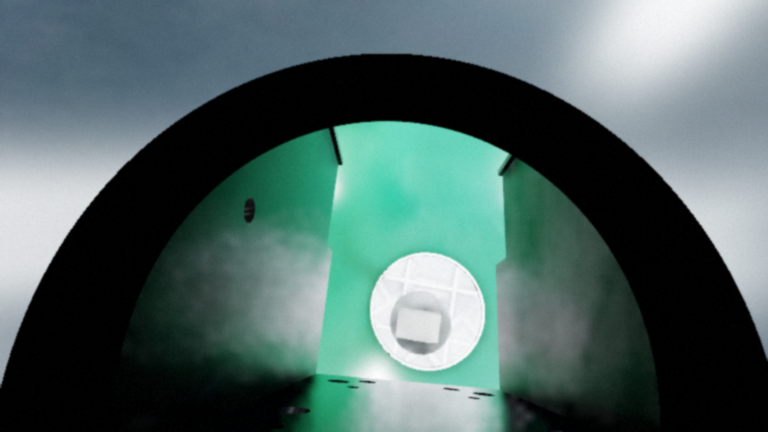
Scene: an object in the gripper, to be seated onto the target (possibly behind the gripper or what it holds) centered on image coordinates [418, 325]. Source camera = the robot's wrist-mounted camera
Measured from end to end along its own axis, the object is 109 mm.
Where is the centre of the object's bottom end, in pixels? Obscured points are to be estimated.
(410, 319)

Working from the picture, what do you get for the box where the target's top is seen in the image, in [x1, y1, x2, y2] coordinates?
[393, 306, 442, 345]

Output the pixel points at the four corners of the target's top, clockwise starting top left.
(398, 306), (442, 314), (438, 345), (393, 337)

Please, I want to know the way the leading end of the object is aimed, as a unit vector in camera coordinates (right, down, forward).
[0.01, 0.35, 0.94]

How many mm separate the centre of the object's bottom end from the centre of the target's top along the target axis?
Hard to tell from nearly end-on: probably 24 to 41 mm. A side view would settle it.

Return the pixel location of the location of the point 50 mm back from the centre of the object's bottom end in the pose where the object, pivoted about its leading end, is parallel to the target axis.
(400, 339)

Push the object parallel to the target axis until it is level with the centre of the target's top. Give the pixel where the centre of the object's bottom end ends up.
(412, 313)

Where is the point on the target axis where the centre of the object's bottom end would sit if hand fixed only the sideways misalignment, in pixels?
(416, 335)

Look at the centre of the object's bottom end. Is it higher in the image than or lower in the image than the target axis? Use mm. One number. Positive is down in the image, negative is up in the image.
-5.1

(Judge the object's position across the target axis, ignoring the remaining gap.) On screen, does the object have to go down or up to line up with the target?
Down

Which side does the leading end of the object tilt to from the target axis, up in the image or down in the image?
down

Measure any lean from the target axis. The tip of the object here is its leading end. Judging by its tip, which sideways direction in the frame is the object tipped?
Left

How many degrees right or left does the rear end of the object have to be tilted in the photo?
6° left.

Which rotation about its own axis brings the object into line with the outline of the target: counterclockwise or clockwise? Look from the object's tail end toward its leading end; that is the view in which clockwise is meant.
clockwise

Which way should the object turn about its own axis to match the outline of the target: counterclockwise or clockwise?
clockwise
